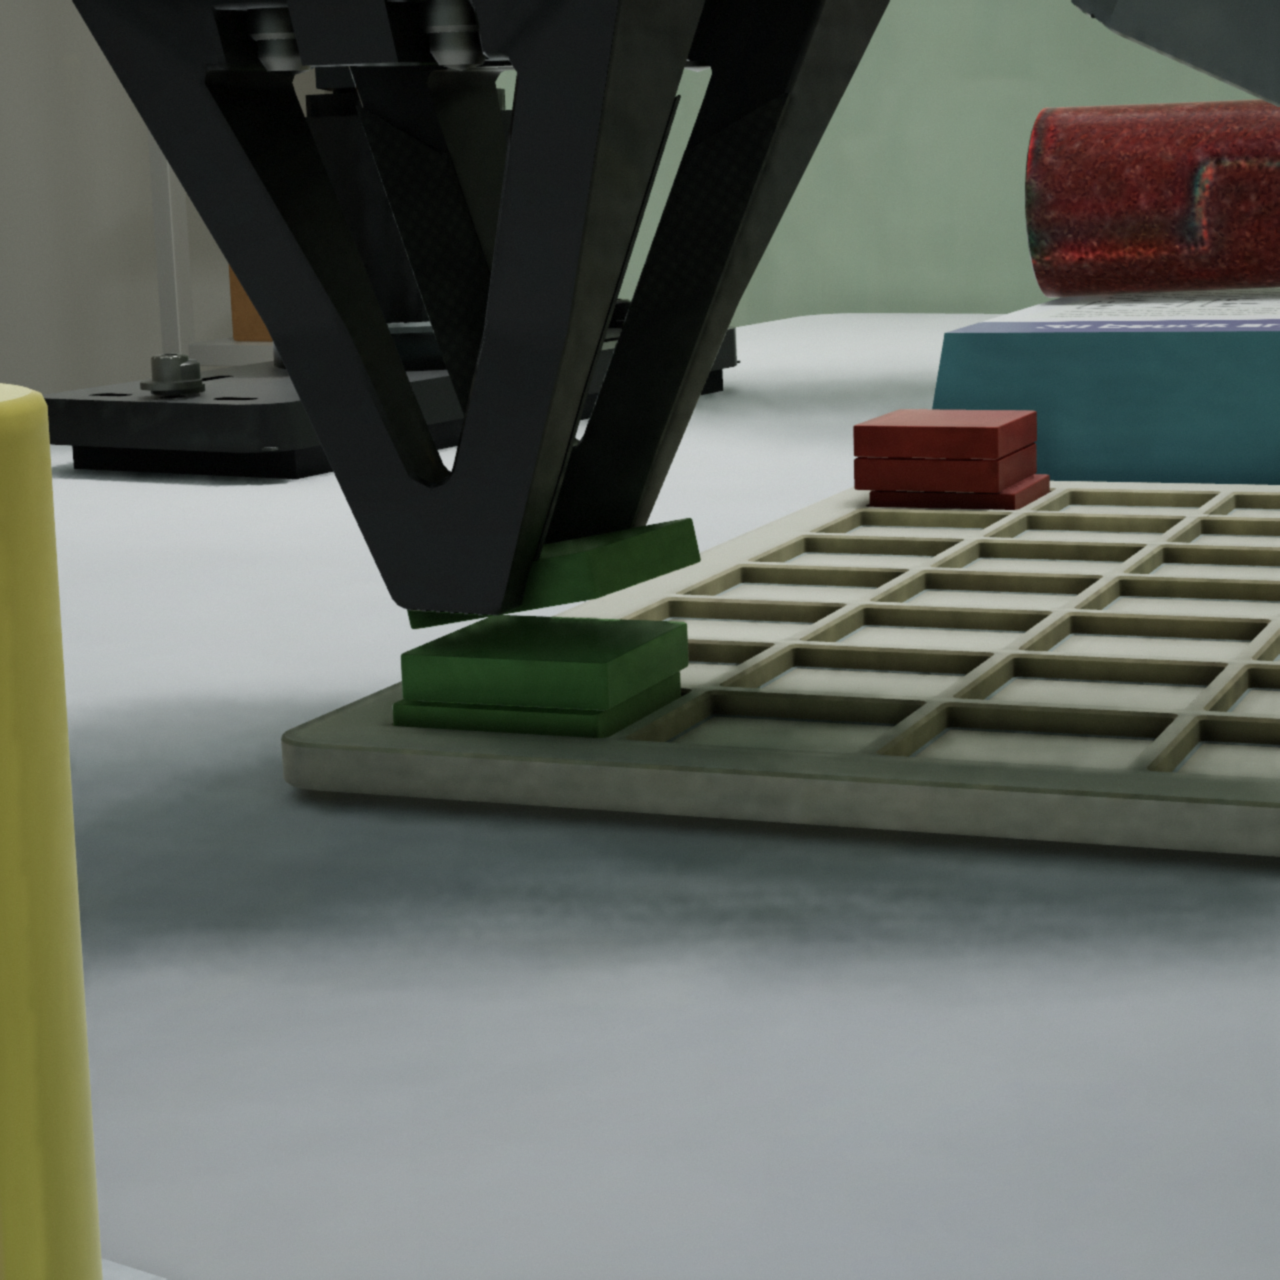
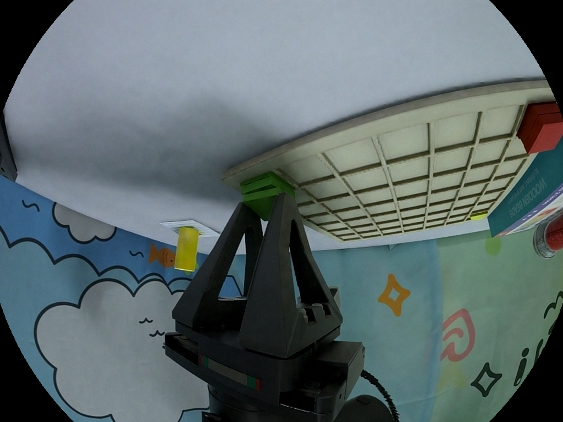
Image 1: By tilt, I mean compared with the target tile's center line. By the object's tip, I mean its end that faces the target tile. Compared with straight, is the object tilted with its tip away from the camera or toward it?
It's tilted with its tip toward the camera.
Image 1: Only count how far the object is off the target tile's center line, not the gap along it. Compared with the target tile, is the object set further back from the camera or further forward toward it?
Further back
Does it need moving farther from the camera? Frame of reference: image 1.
No.
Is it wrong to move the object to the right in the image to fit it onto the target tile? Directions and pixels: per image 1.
Yes
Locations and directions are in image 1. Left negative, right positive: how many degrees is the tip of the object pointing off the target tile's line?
10°
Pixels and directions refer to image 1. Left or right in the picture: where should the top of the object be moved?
Right
